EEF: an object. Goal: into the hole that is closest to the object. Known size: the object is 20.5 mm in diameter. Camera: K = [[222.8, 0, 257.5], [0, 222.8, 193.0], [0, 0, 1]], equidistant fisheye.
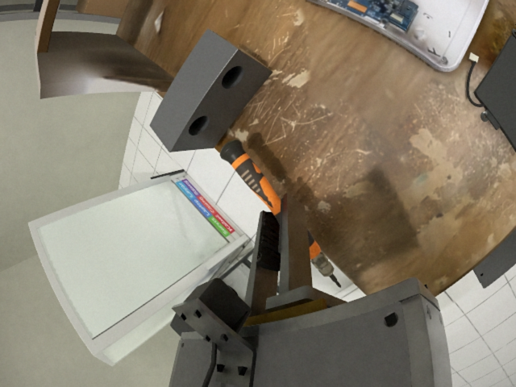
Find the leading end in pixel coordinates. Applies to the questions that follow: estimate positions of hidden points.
(226, 144)
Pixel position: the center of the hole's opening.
(199, 125)
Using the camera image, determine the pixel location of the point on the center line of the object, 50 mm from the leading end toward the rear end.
(266, 193)
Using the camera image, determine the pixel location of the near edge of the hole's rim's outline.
(194, 120)
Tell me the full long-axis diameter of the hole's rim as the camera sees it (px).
26 px
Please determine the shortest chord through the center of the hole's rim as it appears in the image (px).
13 px
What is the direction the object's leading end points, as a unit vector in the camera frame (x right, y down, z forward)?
[-0.62, -0.78, 0.01]
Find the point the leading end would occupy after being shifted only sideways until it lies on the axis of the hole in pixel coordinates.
(220, 149)
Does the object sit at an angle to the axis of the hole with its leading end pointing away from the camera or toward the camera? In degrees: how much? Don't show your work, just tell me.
toward, 8 degrees
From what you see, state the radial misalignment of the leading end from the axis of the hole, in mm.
6.5 mm
